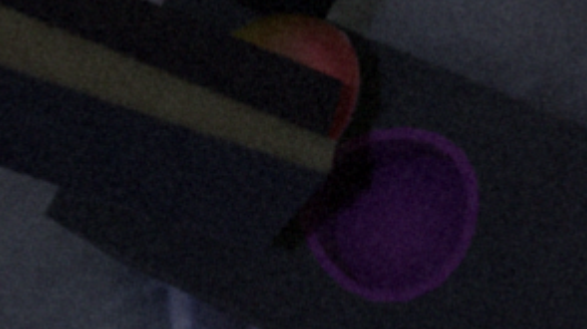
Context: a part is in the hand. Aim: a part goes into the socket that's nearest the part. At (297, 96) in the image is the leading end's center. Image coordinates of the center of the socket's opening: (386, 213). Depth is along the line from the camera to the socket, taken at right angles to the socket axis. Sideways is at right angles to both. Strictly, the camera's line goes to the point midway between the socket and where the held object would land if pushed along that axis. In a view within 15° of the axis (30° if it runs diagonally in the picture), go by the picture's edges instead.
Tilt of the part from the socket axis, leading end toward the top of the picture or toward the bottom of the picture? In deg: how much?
5 deg up

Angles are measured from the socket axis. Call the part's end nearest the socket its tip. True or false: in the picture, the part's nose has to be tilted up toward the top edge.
False

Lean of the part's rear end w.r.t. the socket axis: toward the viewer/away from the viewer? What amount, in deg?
8 deg away

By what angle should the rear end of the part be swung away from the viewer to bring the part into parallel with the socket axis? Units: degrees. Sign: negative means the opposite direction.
-8

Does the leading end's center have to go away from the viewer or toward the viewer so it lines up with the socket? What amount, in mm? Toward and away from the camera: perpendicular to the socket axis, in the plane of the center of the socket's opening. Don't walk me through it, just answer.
3.2 mm toward

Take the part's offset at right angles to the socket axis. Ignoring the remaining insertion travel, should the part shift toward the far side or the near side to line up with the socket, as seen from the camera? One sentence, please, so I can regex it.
It should shift toward the near side.
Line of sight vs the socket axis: 37 deg
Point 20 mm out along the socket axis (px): (300, 150)
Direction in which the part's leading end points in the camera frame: [0.55, 0.32, 0.77]
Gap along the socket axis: 22.2 mm
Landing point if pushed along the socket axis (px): (392, 169)
